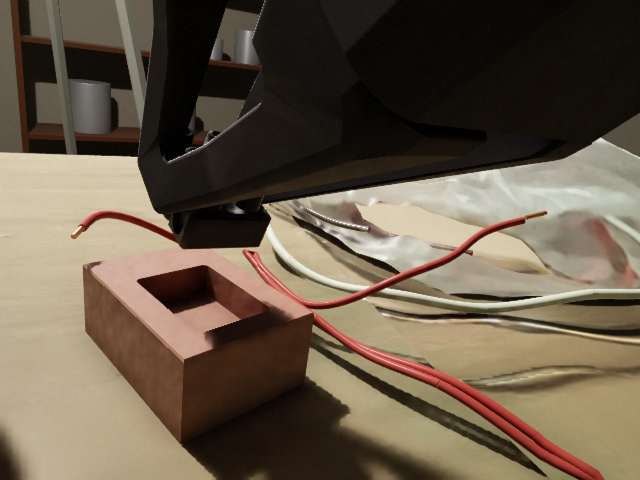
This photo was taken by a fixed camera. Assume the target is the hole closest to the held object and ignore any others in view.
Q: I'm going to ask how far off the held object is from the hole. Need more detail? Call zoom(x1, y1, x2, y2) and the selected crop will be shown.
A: zoom(70, 160, 330, 420)
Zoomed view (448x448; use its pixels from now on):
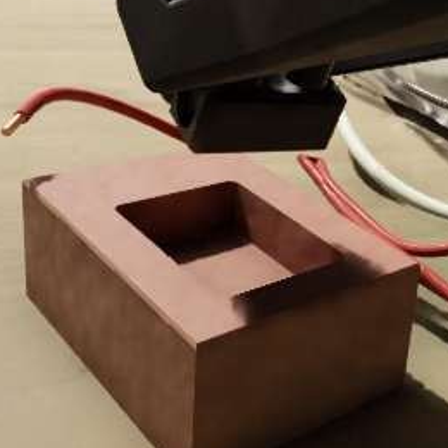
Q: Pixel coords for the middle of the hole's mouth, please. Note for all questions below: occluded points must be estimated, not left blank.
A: (227,231)
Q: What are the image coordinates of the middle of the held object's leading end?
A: (222,89)
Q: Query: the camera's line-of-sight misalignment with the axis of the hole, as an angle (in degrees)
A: 62 deg
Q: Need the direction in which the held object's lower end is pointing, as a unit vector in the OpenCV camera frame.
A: [-0.39, 0.78, 0.49]
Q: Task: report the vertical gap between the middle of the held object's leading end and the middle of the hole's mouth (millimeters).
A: 24.7 mm
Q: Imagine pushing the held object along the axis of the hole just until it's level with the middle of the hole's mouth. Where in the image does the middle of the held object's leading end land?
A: (215,238)
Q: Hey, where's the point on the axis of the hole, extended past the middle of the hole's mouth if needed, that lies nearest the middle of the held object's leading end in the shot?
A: (235,84)
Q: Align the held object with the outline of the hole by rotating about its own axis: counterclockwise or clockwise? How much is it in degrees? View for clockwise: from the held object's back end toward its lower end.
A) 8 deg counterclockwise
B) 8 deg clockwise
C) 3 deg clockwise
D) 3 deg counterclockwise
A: A
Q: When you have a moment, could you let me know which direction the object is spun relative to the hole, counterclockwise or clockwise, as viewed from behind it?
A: Clockwise
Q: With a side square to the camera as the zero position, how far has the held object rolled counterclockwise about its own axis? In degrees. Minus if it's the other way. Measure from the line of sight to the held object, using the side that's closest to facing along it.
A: 31
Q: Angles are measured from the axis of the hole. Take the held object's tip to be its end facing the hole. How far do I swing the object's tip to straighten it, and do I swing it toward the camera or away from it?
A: 14°, toward the camera
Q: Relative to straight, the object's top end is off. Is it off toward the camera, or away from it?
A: toward
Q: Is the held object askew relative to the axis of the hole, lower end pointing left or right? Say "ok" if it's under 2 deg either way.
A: Left
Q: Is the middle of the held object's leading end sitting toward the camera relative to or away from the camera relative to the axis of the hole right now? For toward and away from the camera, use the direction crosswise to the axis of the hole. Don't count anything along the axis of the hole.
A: Toward
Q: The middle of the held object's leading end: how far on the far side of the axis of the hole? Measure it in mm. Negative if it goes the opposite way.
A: -2.6
